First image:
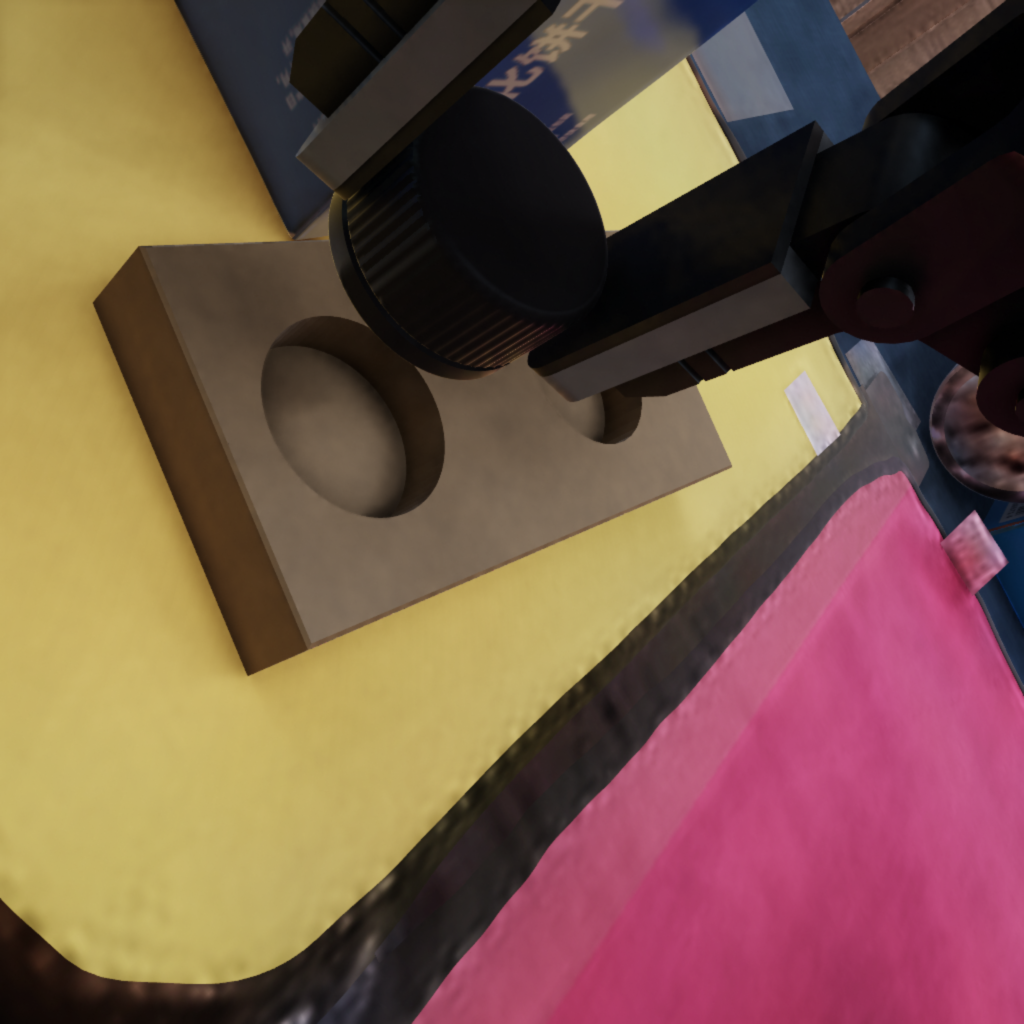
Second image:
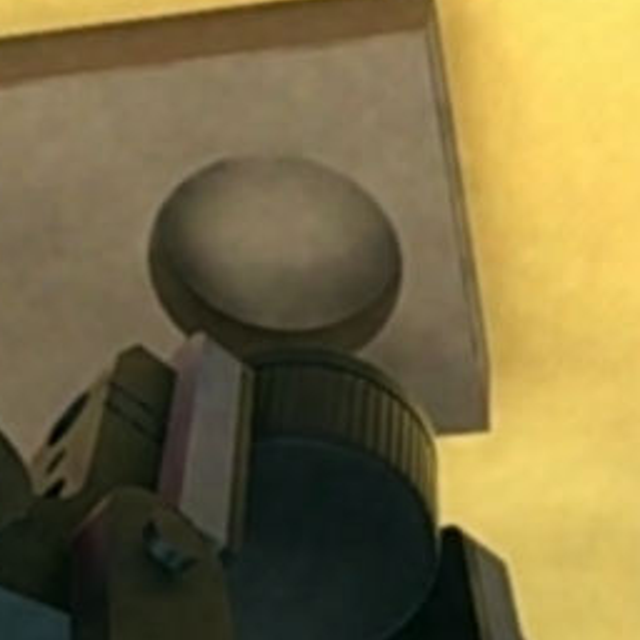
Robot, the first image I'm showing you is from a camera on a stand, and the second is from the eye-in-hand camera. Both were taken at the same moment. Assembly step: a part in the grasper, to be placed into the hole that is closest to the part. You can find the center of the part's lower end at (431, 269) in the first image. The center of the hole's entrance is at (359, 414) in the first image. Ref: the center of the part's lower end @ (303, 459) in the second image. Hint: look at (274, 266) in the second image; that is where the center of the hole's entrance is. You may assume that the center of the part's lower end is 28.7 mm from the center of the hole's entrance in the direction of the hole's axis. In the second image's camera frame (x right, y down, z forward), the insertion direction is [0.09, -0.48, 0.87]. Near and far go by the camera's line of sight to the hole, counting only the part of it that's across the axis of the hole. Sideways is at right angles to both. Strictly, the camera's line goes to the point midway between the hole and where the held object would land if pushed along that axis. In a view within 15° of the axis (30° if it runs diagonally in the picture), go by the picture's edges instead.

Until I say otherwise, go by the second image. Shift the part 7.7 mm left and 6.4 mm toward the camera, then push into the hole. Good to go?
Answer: Not yet. Tilt the part's tail end 3° away from the camera, pivoting on its leading end. Then make that move, and push it straight in.
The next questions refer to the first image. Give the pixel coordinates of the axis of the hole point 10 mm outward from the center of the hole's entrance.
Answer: (399, 387)
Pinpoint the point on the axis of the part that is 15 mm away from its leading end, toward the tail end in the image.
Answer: (509, 209)
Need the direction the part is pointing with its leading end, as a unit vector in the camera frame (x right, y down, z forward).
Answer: [-0.65, 0.28, 0.70]
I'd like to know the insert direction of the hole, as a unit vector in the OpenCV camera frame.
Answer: [-0.67, 0.33, 0.67]
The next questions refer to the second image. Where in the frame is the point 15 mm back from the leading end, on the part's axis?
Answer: (294, 543)
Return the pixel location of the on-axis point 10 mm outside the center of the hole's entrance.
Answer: (264, 309)
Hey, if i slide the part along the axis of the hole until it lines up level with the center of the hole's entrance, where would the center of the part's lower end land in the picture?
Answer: (326, 320)
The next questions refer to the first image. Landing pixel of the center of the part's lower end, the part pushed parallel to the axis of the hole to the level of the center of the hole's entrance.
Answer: (309, 366)
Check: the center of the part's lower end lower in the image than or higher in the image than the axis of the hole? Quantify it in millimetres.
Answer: Higher, 9.8 mm
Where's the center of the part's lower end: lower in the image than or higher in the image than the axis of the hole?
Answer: Higher
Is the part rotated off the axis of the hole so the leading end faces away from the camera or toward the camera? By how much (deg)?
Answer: Away, 3°
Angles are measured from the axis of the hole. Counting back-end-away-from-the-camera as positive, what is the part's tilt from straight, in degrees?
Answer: -3 degrees
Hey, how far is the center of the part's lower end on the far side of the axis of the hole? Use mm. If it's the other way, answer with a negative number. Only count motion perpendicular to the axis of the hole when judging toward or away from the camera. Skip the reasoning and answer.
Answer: -2.0
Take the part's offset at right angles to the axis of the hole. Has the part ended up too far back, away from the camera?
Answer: No
